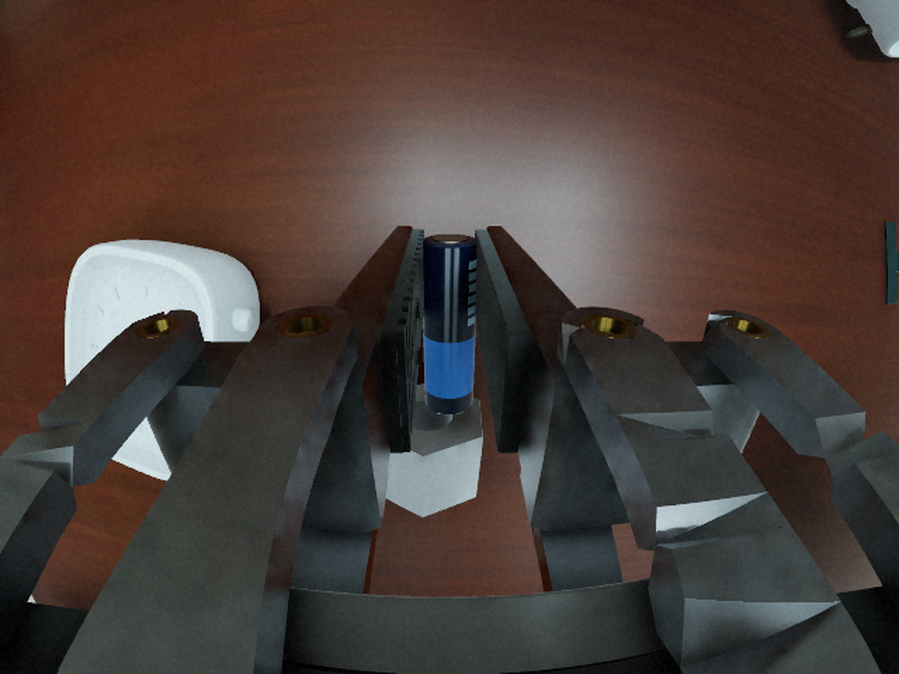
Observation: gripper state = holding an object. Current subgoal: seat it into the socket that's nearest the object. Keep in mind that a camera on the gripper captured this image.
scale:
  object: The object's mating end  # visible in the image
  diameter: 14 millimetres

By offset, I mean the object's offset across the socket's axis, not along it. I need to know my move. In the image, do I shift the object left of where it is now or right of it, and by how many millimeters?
Left of it, 6 mm
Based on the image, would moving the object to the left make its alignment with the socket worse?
No
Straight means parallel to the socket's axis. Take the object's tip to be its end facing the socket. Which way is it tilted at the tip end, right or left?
right
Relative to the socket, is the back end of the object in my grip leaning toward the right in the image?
No
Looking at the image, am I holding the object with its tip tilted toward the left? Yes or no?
No
